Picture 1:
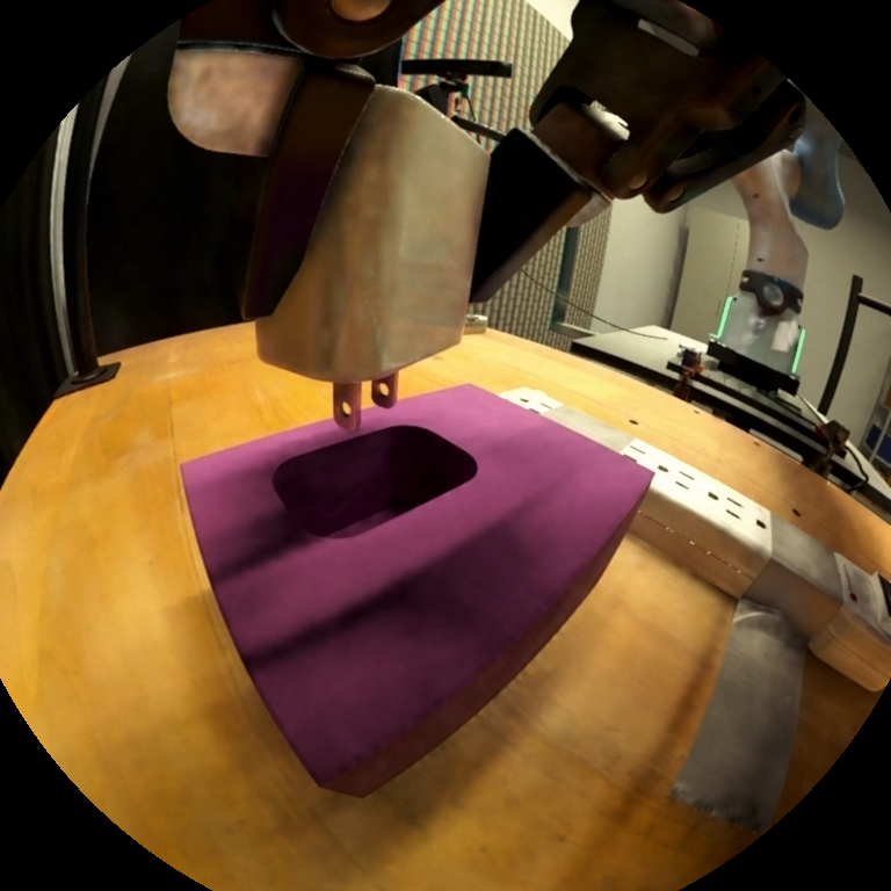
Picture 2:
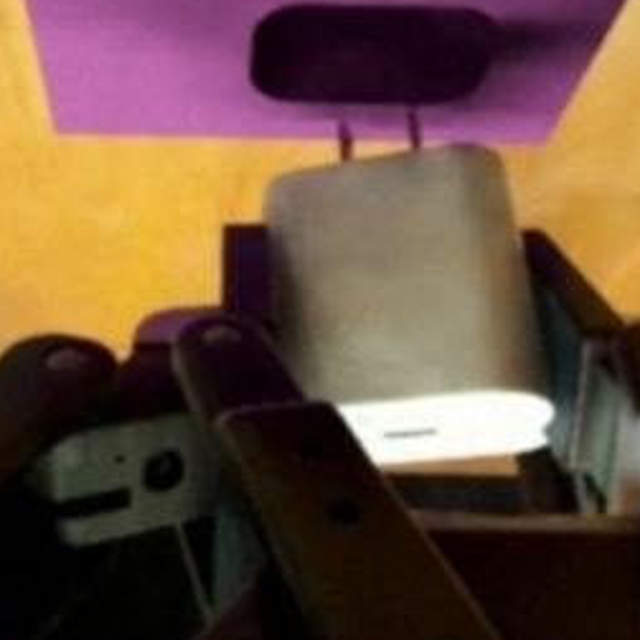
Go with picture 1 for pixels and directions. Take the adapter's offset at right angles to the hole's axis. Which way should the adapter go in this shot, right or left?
It should go right.
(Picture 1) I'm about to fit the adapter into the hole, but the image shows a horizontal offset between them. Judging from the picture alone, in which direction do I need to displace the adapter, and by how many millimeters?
Right, 2.4 mm.
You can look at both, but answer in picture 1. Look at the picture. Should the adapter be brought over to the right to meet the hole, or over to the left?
right
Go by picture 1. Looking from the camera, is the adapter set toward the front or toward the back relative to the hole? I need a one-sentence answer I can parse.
It is set toward the back.
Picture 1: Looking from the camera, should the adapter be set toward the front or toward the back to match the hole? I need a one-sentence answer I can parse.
It should be set toward the front.
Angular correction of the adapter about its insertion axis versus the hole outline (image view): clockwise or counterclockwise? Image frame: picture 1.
clockwise
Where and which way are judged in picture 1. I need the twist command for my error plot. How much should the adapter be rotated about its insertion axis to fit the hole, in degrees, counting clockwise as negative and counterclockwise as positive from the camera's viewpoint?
-20°
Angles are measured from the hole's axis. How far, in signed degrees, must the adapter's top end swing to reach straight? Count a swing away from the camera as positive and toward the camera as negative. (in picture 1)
+2°
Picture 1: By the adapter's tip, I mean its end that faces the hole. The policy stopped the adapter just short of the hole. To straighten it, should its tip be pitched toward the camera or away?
Its tip should be pitched toward the camera.
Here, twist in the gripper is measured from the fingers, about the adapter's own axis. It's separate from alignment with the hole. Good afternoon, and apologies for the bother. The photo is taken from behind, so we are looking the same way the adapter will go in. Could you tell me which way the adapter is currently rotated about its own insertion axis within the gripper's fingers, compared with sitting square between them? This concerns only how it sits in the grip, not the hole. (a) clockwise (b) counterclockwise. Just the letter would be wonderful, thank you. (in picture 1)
b
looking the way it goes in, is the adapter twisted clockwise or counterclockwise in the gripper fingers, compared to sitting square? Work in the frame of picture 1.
counterclockwise
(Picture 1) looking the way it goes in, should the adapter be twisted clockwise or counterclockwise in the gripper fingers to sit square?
clockwise
